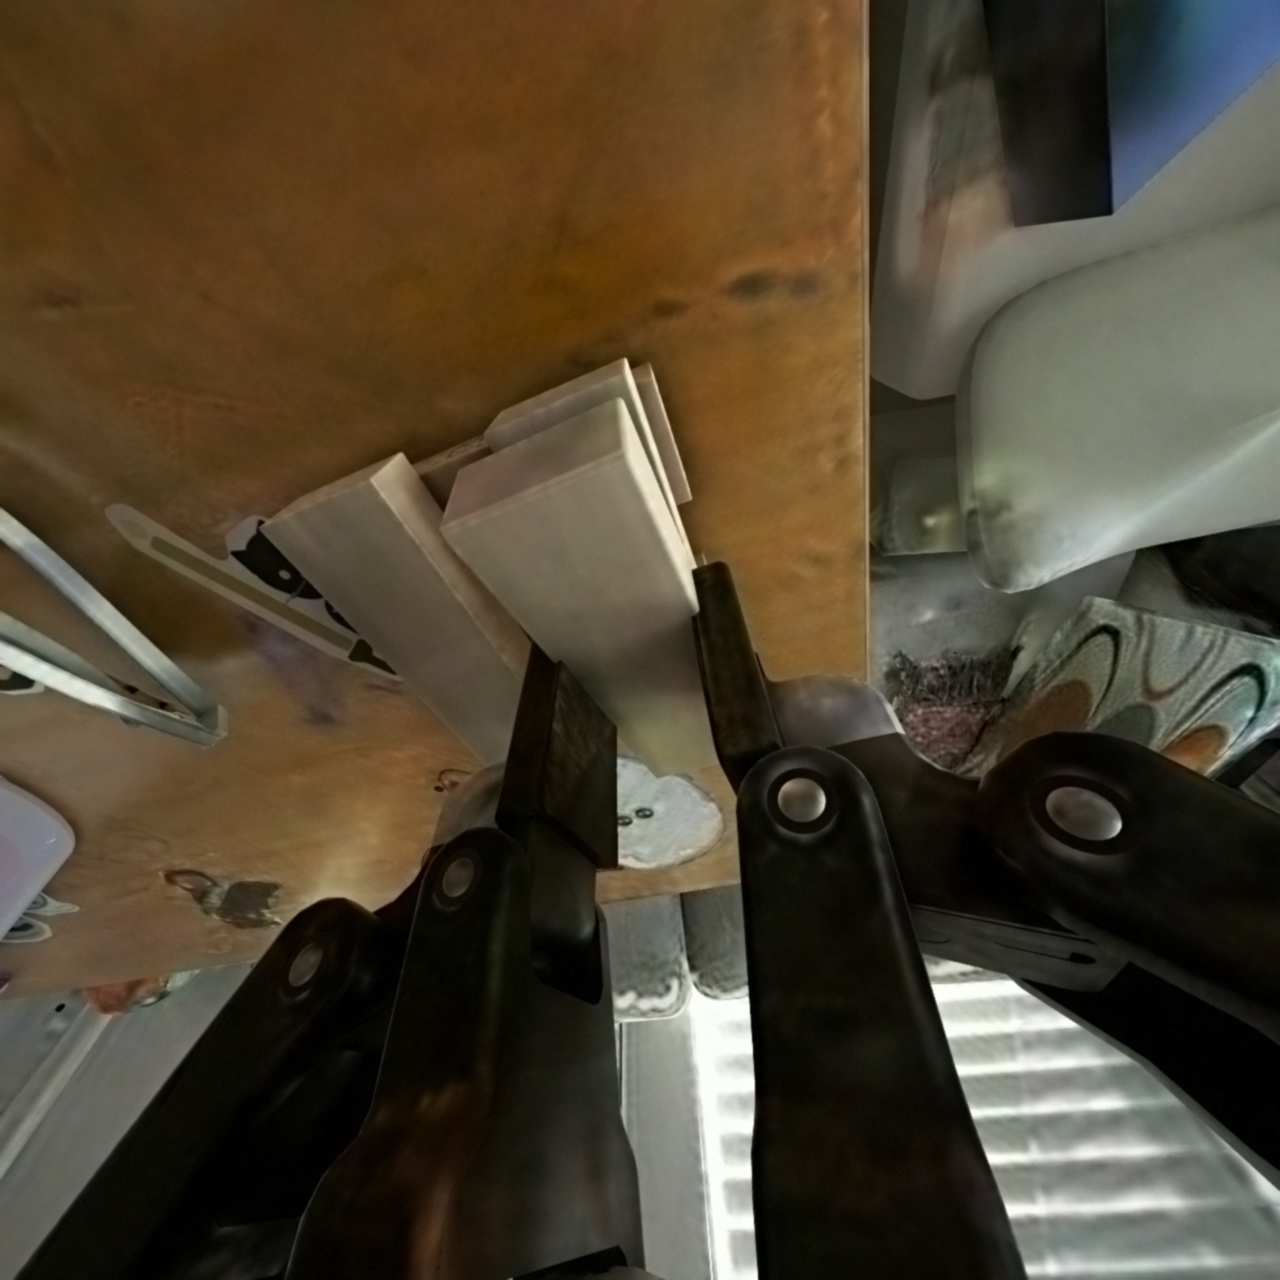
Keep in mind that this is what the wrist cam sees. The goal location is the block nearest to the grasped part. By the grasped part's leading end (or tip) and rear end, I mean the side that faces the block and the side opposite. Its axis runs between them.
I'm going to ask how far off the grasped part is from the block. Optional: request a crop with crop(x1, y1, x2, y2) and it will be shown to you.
crop(220, 240, 840, 860)
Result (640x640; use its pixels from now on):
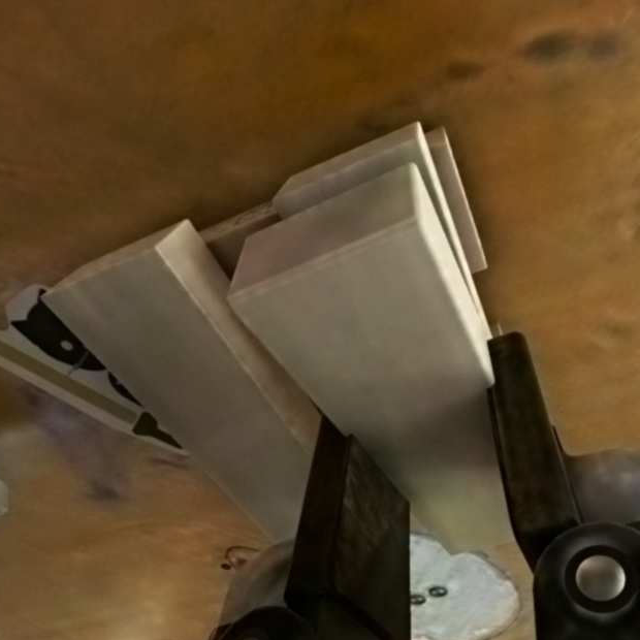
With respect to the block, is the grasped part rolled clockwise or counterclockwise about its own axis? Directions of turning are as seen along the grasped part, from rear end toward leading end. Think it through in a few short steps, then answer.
Across its leading end, its midline runs from [373, 406] to [499, 364]
Matched to the block, that would run from [372, 405] to [499, 366]
So it's rolled about 2° counterclockwise
=> counterclockwise
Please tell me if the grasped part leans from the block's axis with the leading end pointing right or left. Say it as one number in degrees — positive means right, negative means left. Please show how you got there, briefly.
Leading end at [434, 386]
10 mm back along its center line: [439, 428]
If it were straight, that would be at [435, 421]
The difference has a component of 3.2 px right
At about 6.02 px/mm, that's 3.2 / 6.02 = 0.5 mm
Its rear end leans asin(0.5 / 10) = 3° that way, so its leading end points left
=> -3
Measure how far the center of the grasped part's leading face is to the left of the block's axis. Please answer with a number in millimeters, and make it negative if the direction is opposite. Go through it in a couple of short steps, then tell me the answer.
Leading end at [434, 386], block at [430, 367]
Gap along the axis ≈ 7.2 mm
Pushed straight on, it lands at [433, 364]
Its miss has a component of 2.9 px right
Scale that way ≈ 5.19 px/mm
Offset = 2.9 / 5.19 = 0.6 mm
=> -0.6
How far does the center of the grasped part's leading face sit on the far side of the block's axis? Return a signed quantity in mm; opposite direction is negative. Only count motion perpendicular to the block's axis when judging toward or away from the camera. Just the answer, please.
-0.6
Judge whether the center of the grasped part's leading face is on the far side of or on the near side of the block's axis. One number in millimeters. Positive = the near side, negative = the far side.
0.6
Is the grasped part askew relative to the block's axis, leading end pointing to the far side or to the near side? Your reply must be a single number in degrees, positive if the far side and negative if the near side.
-10
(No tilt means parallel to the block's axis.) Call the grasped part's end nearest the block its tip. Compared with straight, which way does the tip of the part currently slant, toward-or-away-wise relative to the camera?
Toward the camera
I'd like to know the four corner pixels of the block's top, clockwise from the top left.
[266, 198], [420, 133], [537, 477], [436, 504]
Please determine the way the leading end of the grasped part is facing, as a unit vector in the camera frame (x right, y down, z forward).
[-0.08, -0.75, 0.66]
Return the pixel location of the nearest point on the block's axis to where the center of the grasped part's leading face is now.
[431, 389]
